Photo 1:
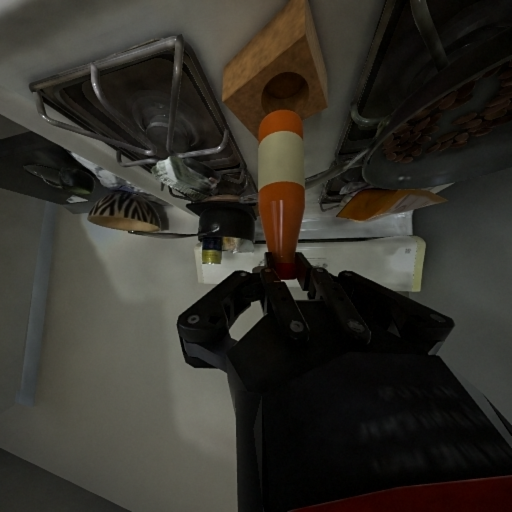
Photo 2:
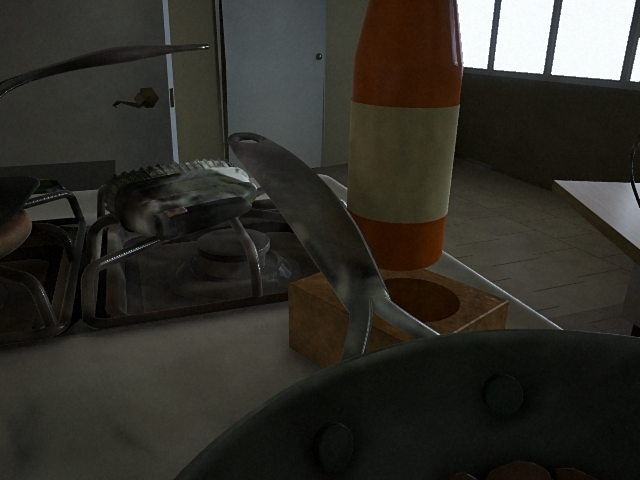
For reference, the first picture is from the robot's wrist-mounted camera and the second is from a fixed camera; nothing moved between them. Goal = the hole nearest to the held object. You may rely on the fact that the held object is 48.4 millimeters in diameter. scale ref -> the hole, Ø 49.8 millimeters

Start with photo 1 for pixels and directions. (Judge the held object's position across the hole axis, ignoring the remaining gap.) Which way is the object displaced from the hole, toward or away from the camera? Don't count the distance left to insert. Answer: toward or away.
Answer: away
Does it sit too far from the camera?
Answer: Yes.
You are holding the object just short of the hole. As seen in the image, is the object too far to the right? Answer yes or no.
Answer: No
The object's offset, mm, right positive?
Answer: -5 mm
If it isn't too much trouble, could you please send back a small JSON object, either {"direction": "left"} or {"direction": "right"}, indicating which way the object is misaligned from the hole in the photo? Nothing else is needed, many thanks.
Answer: {"direction": "left"}
